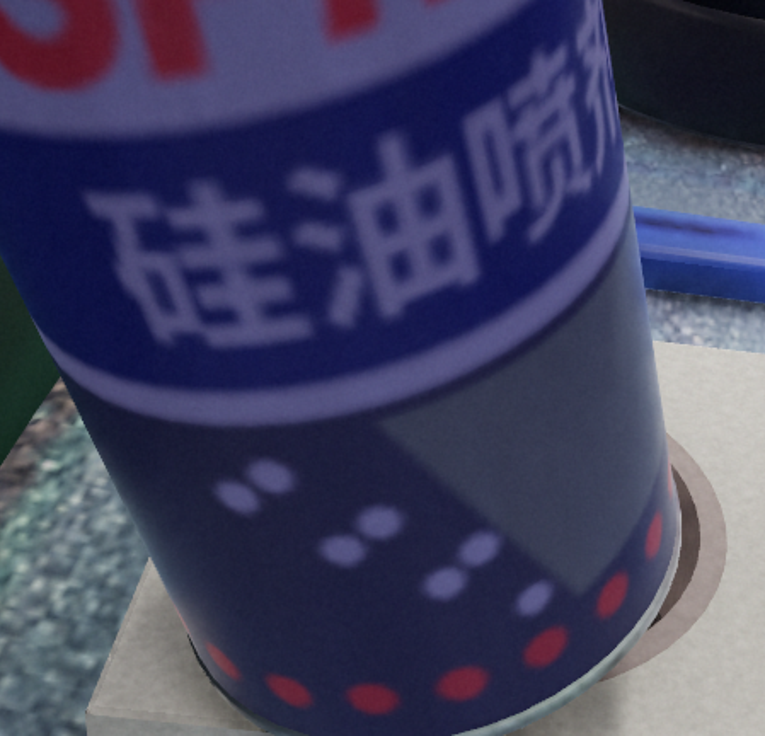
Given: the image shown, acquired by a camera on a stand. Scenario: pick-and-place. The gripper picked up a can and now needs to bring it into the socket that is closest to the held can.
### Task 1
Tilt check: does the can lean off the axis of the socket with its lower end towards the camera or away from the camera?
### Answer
Away
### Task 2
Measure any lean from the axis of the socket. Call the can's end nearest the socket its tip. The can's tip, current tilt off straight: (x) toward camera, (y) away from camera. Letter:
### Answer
y
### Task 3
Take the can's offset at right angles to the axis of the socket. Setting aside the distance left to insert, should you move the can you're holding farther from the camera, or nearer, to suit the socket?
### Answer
Farther
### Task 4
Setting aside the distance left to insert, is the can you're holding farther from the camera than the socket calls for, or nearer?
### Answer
Nearer
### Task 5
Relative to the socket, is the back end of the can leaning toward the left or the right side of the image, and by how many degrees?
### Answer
Toward the left side, 15 degrees
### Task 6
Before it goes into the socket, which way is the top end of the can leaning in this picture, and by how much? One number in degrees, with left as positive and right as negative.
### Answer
15°
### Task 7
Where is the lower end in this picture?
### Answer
[435, 549]
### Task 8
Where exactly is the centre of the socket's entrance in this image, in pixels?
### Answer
[482, 509]
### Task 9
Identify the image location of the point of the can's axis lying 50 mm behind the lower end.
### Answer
[343, 252]
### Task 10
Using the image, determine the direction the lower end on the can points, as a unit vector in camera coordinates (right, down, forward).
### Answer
[0.13, 0.75, 0.65]
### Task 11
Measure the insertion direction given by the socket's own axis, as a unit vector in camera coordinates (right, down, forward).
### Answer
[-0.13, 0.81, 0.57]
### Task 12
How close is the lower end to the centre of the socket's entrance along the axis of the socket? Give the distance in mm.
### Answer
13.6 mm
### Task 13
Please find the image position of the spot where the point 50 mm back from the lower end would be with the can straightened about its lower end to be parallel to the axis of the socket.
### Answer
[460, 229]
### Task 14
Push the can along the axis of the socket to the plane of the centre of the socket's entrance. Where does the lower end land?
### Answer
[429, 621]
